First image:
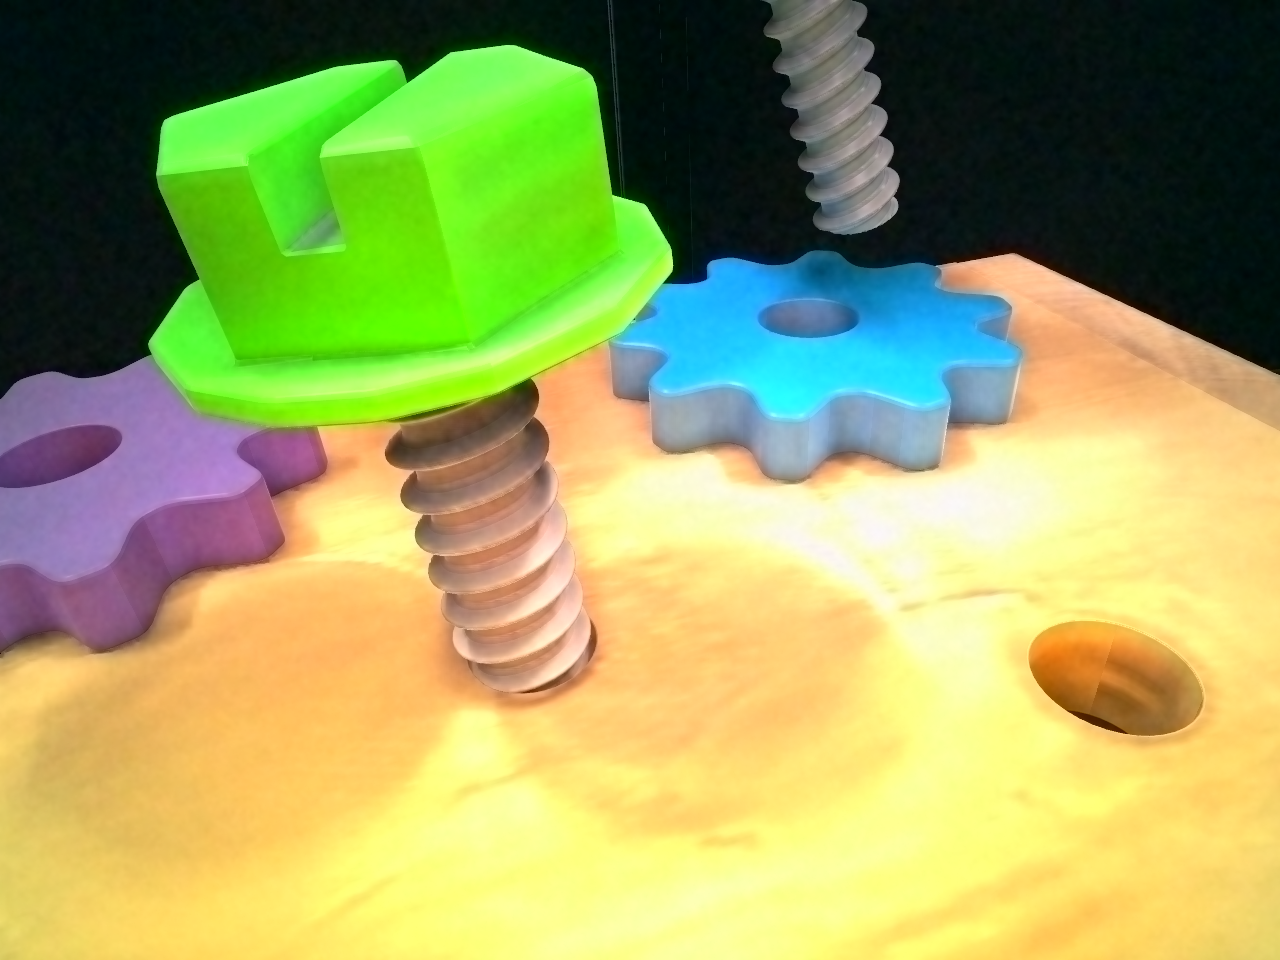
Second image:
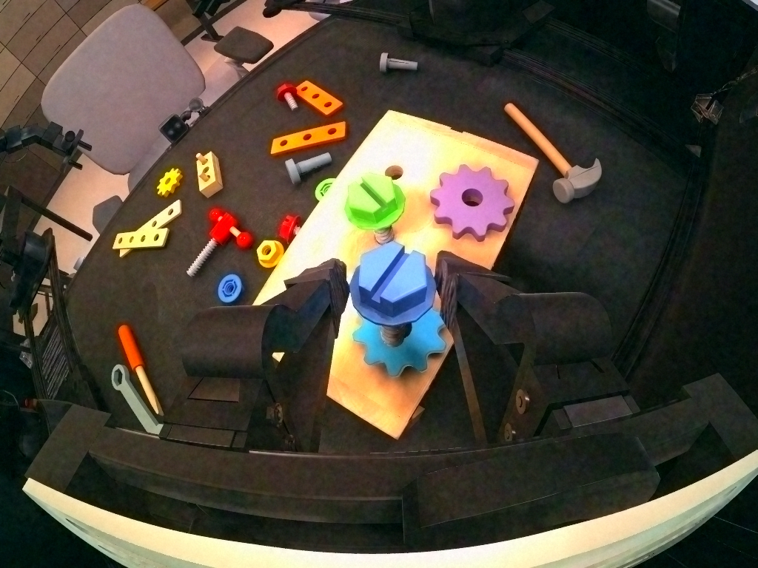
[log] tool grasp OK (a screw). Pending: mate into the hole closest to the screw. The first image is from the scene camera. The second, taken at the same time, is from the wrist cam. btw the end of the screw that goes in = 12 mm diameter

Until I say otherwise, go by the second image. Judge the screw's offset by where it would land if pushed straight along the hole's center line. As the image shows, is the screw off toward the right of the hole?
No
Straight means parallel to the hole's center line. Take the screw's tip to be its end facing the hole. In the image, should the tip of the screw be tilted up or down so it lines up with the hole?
up
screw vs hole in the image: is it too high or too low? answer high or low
low
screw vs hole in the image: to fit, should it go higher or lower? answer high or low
high
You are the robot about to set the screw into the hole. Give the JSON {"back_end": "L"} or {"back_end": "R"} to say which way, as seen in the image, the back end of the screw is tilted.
{"back_end": "R"}
